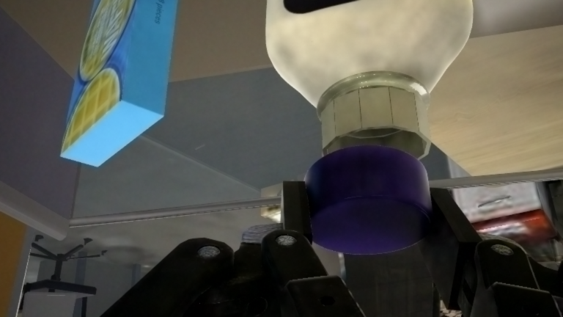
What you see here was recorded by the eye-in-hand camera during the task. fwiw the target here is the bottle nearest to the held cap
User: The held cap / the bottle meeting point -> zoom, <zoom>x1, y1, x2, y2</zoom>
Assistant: <zoom>240, 80, 460, 300</zoom>
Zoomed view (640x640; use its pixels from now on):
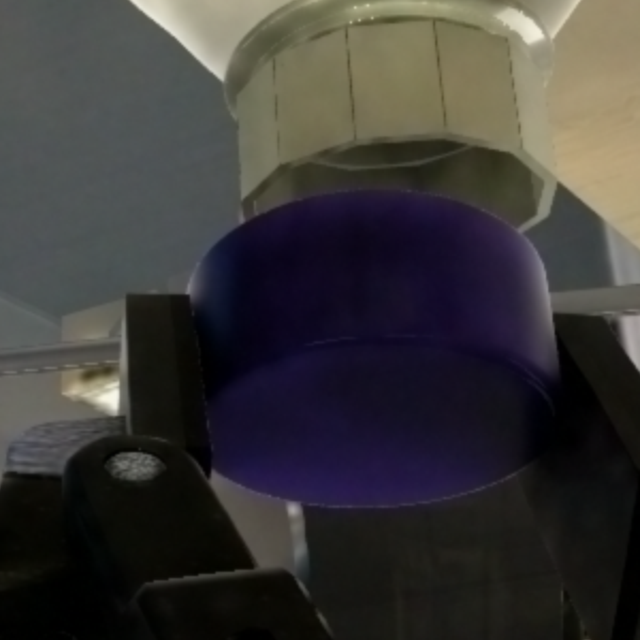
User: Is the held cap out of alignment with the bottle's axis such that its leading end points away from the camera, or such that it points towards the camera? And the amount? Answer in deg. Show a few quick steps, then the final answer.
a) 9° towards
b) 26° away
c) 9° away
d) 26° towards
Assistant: Leading end at [360, 293]
10 mm back along its center line: [366, 371]
If it were straight, that would be at [367, 376]
The difference has a component of 4.5 px towards the camera
At about 3.07 px/mm, that's 4.5 / 3.07 = 1.5 mm
Its tail end leans asin(1.5 / 10) = 9° that way, so its leading end points away from the camera
Final answer: c
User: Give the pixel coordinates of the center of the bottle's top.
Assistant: [397, 209]
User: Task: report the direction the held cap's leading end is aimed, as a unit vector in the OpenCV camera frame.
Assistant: [0.02, -0.83, 0.56]
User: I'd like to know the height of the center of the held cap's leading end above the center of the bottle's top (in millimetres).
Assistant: 10.3 mm
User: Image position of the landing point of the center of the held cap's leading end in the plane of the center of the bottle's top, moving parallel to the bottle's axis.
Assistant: [353, 211]
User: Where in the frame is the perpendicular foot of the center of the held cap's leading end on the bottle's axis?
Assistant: [405, 290]
